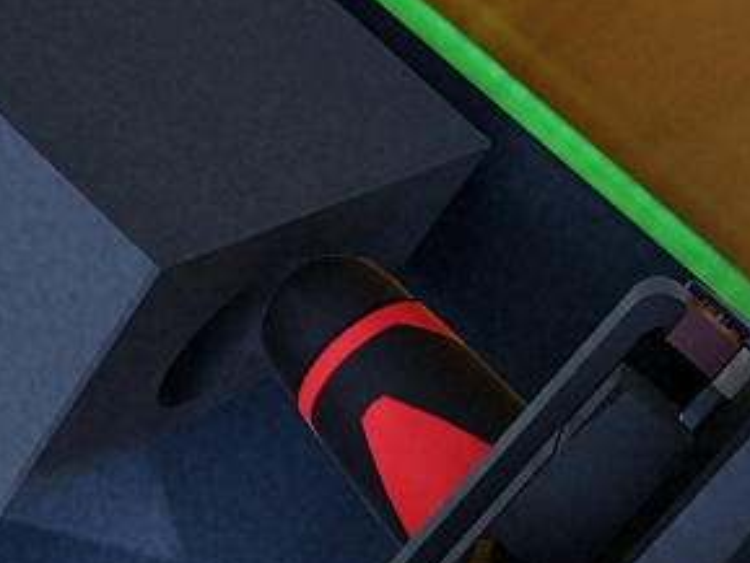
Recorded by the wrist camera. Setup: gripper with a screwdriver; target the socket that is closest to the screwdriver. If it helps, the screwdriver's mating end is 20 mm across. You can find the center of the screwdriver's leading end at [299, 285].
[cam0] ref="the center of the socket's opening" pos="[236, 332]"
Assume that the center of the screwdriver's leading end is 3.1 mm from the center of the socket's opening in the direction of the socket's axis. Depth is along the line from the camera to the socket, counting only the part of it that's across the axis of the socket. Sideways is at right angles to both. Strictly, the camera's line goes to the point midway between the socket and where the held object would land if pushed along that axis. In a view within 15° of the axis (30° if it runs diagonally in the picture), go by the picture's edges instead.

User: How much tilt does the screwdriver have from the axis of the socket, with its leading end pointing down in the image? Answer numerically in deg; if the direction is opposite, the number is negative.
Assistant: -5

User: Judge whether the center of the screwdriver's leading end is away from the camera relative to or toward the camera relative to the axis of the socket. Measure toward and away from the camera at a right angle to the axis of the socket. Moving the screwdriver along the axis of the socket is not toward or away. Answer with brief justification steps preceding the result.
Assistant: Leading end at [299, 285], socket at [236, 332]
Gap along the axis ≈ 3.1 mm
Pushed straight in, it lands at [280, 267]
Its miss has a component of 14.7 px toward the camera
Scale that way ≈ 2.33 px/mm
Offset = 14.7 / 2.33 = 6.3 mm
Answer: Toward

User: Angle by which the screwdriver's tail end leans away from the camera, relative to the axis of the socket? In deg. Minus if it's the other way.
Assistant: -13
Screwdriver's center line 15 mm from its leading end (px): [376, 374]
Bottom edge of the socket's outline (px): [161, 406]
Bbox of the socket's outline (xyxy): [157, 257, 310, 407]
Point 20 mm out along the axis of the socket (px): [355, 447]
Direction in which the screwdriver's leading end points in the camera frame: [-0.67, -0.63, 0.39]
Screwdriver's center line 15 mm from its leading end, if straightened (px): [391, 372]
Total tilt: 14 deg
